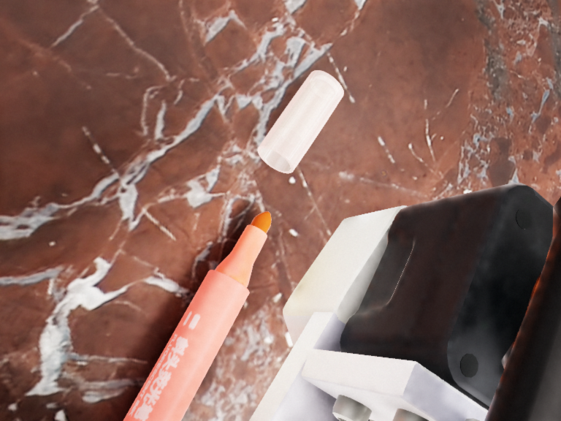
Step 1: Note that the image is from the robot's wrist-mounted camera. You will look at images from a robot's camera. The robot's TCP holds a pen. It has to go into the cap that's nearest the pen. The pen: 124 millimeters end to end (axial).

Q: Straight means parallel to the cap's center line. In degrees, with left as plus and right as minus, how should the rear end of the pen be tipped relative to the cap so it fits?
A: +4°
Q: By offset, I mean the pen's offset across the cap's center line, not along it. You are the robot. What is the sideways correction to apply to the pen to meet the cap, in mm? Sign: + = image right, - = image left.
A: -7.7 mm
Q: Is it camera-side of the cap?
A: No.
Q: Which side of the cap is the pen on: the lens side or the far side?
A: the far side
